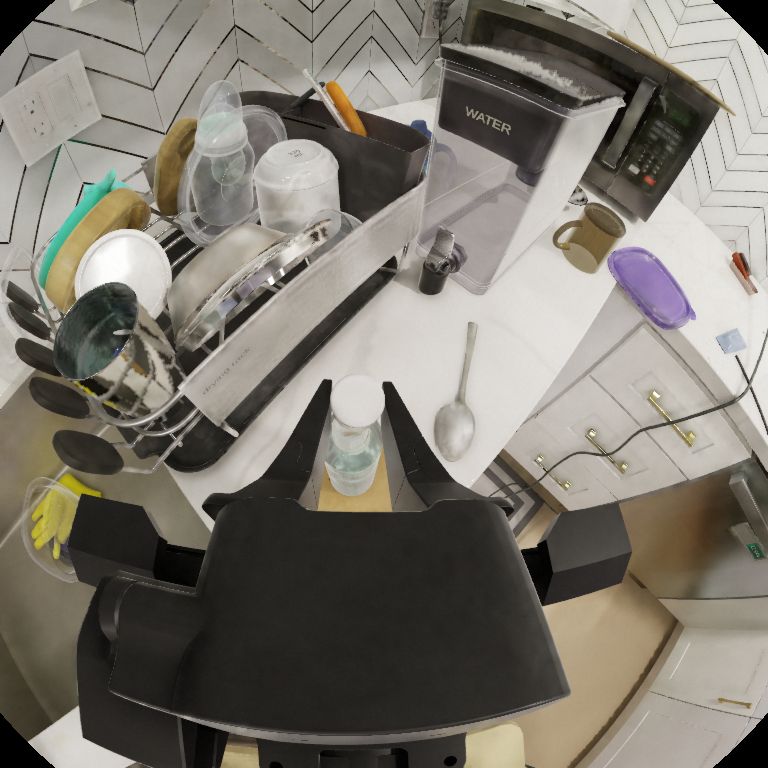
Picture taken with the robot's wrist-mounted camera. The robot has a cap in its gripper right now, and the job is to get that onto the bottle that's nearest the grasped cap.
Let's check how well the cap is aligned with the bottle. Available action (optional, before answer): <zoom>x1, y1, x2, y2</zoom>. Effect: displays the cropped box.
<zoom>310, 350, 430, 470</zoom>
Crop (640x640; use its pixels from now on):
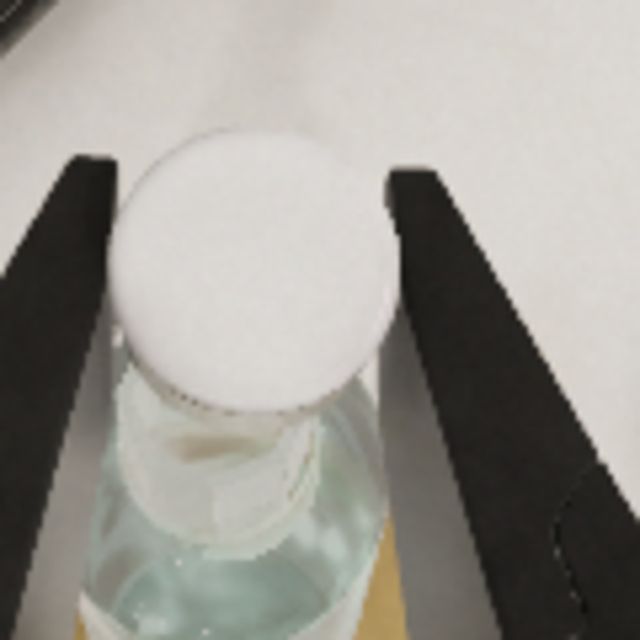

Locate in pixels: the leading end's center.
[249, 300]

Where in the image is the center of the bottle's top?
[215, 394]

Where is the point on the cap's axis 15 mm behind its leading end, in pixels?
[252, 277]

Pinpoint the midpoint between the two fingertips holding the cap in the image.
[229, 199]

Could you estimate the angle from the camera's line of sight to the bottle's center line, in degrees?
19

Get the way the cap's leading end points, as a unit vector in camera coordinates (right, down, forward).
[-0.09, 0.18, 0.98]

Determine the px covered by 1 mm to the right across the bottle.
11.0

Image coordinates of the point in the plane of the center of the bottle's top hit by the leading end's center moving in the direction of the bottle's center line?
[248, 342]

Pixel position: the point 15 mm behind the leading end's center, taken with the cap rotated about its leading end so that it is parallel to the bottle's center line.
[251, 231]

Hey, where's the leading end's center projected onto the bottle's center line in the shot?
[214, 355]

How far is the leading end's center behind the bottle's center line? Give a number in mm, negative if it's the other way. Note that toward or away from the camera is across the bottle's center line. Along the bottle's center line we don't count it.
5.0

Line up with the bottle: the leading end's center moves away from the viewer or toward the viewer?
toward

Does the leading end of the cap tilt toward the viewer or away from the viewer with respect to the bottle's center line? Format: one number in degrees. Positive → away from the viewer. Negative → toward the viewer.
15

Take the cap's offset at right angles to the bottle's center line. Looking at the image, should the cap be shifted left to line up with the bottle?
Yes

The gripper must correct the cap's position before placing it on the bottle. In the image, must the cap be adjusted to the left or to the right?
To the left
